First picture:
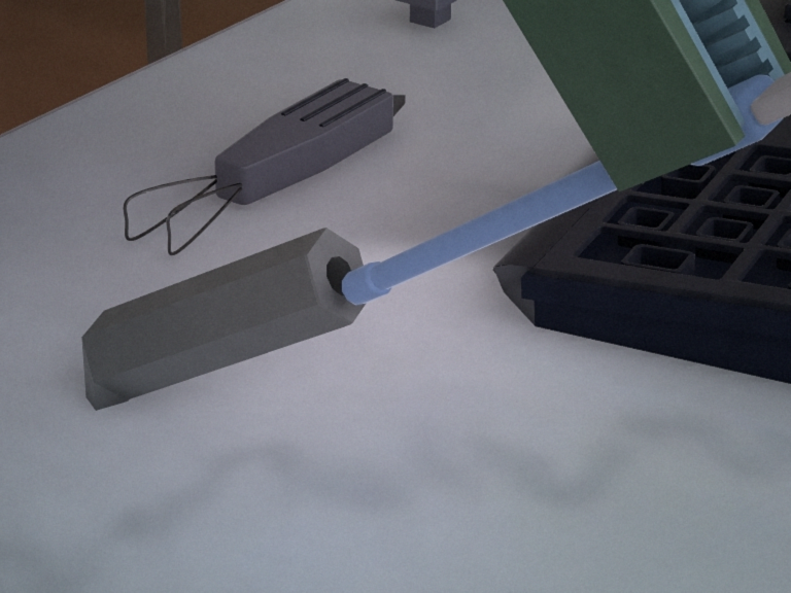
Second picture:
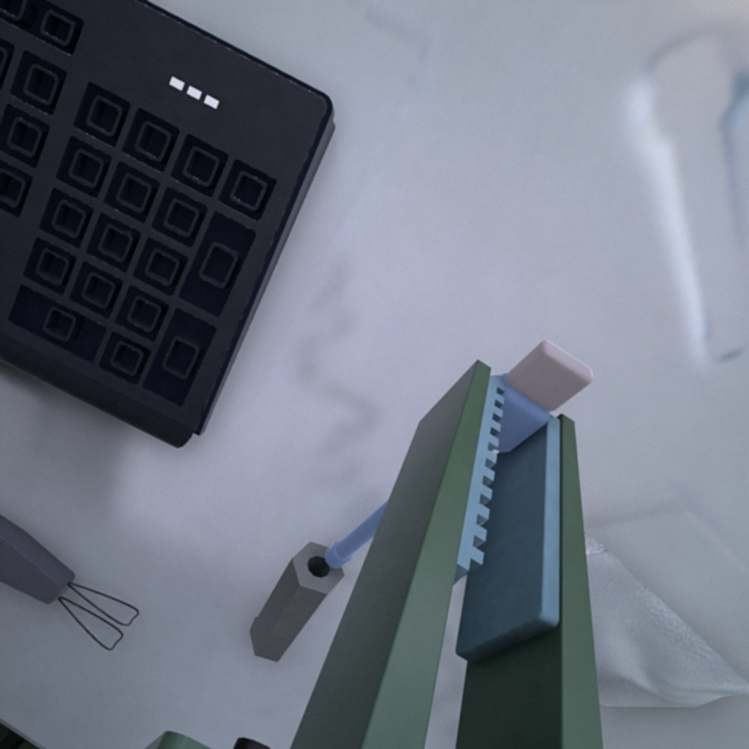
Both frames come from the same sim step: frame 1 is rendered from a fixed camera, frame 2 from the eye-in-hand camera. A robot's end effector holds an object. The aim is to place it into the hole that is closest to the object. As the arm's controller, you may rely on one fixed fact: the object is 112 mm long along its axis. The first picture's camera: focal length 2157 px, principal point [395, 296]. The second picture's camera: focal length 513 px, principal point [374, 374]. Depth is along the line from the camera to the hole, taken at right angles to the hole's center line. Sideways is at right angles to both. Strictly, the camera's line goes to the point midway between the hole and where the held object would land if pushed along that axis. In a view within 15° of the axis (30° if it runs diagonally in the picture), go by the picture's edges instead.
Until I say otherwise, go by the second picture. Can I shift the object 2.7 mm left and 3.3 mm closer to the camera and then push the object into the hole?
No. Swing the object's back end 7° left and 6° farther from the camera, pivoting on its leading end. Then make that move, and slide it straight in.
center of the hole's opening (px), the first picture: [339, 275]
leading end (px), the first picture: [354, 289]
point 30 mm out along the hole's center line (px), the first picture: [463, 231]
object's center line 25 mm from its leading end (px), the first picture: [442, 245]
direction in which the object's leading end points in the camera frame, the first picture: [-0.66, 0.32, 0.68]
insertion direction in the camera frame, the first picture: [-0.77, 0.26, 0.58]
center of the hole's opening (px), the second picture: [318, 566]
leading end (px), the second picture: [333, 558]
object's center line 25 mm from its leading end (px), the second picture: [365, 532]
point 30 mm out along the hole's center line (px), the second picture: [349, 520]
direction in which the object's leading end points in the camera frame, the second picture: [-0.44, 0.57, 0.69]
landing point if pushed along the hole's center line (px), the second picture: [330, 564]
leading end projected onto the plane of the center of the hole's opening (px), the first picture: [338, 295]

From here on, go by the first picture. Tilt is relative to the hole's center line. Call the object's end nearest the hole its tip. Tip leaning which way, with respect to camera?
Away from the camera.

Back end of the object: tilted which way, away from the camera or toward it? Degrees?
Toward the camera, 8°
